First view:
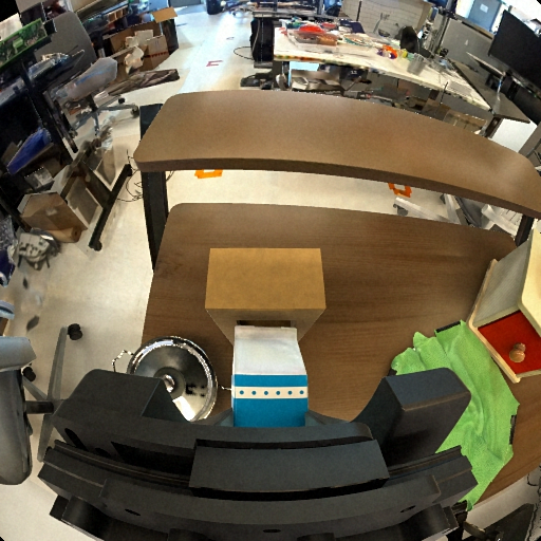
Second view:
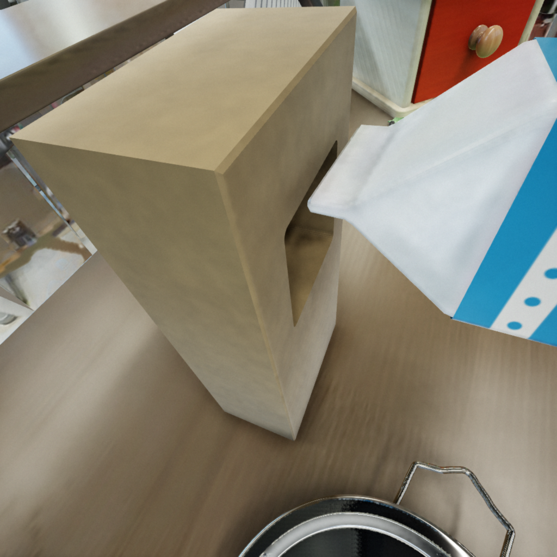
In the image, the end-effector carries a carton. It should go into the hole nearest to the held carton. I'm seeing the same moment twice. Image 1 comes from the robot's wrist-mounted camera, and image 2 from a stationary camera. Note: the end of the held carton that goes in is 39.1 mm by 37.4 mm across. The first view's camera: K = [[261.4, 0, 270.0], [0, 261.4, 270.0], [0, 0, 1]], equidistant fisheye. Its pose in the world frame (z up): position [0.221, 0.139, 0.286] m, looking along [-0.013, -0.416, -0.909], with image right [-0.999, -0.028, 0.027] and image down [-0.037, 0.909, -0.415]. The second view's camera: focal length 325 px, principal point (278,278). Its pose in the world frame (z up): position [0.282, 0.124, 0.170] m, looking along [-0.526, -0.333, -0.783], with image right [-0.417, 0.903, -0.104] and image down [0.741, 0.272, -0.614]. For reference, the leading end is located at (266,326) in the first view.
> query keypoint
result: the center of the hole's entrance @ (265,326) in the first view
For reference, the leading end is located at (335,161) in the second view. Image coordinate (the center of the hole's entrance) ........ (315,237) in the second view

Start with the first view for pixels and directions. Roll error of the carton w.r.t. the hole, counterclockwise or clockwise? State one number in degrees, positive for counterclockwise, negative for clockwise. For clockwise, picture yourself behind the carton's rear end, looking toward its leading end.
-7
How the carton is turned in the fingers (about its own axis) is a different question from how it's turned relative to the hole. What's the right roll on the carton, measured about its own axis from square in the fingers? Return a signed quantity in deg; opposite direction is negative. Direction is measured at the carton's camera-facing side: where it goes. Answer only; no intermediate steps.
+8
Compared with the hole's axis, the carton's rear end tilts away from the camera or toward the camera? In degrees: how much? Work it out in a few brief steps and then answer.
If it were straight, the carton would be seen about 78° from end-on
It's seen about 78° from end-on
Its rear end leans 78 - 78 = 0°
Final answer: 0 degrees
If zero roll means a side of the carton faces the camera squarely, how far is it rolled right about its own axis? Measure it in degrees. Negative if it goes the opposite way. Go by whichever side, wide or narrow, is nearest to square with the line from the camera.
+8
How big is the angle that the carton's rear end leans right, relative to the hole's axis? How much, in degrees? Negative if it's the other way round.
0
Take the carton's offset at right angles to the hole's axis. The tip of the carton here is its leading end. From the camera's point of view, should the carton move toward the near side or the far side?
Toward the far side.
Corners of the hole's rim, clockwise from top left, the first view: (234,320), (297,320), (291,331), (239,331)
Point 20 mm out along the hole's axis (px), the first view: (265,354)
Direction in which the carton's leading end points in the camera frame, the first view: [-0.01, -0.91, 0.41]
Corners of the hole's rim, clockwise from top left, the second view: (337,136), (333,237), (294,329), (282,236)
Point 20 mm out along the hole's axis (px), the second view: (386,252)
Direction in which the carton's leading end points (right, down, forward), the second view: [-0.92, -0.25, 0.31]
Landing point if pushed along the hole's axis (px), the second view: (313,158)
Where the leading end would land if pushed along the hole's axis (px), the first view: (266,318)
